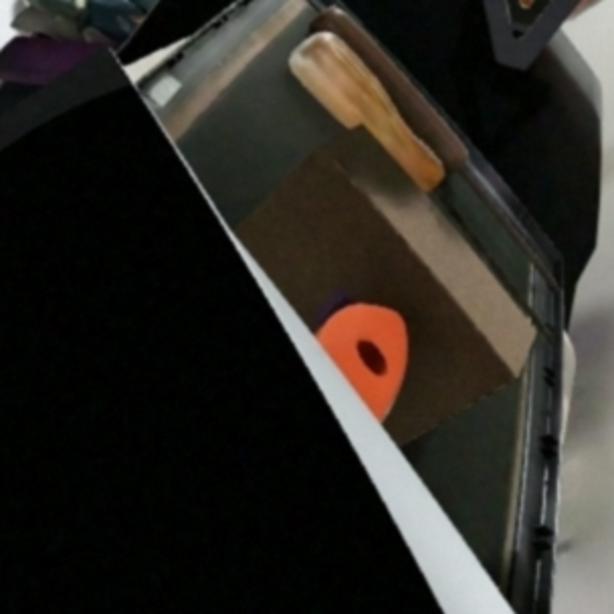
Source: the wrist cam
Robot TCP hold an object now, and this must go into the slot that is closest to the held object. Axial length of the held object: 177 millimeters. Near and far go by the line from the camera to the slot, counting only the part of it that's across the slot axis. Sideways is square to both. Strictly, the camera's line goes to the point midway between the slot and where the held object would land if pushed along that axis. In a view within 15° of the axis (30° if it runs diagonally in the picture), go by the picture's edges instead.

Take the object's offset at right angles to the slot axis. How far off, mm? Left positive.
-3.1 mm
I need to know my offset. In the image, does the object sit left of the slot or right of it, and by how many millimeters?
Right of it, 3.1 mm
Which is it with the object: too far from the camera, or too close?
Too close to the camera, 15.3 mm.
